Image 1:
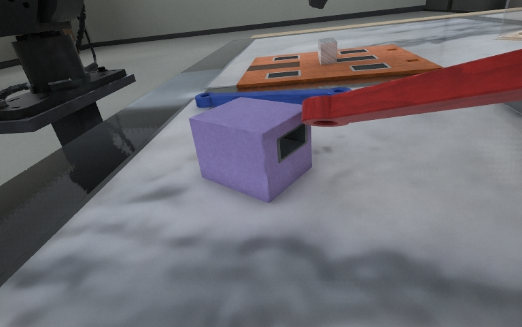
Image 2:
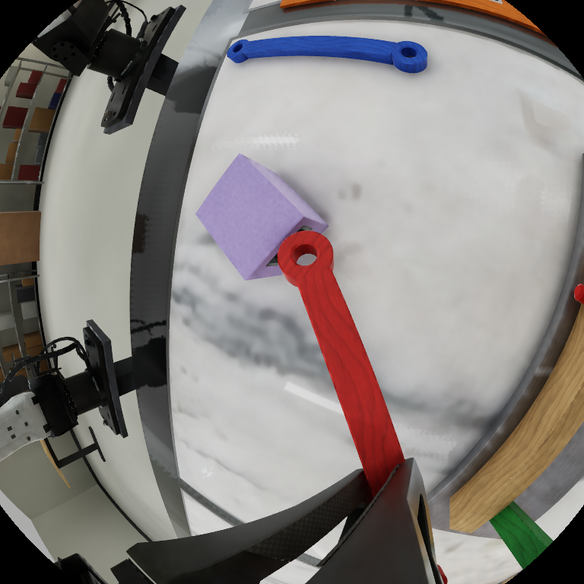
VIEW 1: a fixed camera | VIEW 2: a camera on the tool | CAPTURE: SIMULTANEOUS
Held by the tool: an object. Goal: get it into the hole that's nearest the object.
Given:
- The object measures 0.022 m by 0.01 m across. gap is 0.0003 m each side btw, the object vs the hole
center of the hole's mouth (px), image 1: [293, 141]
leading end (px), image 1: [309, 115]
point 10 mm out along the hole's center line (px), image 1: [310, 144]
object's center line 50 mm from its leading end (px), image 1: [408, 97]
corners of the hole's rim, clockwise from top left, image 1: [279, 139], [304, 123], [305, 142], [281, 159]
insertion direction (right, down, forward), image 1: [-0.78, -0.23, 0.59]
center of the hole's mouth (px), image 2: [289, 246]
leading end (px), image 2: [297, 238]
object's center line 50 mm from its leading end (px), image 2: [342, 351]
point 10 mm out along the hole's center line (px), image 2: [302, 262]
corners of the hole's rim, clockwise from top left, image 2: [300, 229], [309, 231], [279, 262], [268, 263]
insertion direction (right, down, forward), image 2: [-0.63, -0.76, 0.19]
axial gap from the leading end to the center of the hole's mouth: 4.1 mm
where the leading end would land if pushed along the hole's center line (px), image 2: [291, 231]
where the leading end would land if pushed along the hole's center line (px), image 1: [302, 114]
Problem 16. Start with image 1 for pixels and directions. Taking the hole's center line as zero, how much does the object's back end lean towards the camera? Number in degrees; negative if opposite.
19
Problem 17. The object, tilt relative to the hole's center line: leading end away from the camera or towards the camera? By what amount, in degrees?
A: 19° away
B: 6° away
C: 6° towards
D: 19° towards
A
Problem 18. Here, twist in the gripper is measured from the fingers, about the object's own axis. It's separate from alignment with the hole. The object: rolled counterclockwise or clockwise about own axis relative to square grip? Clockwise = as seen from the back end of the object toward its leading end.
clockwise
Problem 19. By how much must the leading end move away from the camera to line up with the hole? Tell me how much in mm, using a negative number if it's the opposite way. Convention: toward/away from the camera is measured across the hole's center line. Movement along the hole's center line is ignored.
-3.3
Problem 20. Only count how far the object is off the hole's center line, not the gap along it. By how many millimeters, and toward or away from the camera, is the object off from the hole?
3.3 mm away from the camera.
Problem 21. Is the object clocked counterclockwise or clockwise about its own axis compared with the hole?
clockwise
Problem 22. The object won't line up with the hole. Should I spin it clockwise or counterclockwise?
Spin it 27° counterclockwise.
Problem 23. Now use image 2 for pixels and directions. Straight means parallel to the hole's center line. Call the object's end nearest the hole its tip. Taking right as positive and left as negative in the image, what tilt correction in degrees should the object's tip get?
-16°
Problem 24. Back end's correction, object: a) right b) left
a
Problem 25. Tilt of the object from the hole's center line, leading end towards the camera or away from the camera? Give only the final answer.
away
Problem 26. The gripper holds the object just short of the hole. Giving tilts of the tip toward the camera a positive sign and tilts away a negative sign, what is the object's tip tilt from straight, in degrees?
-15°
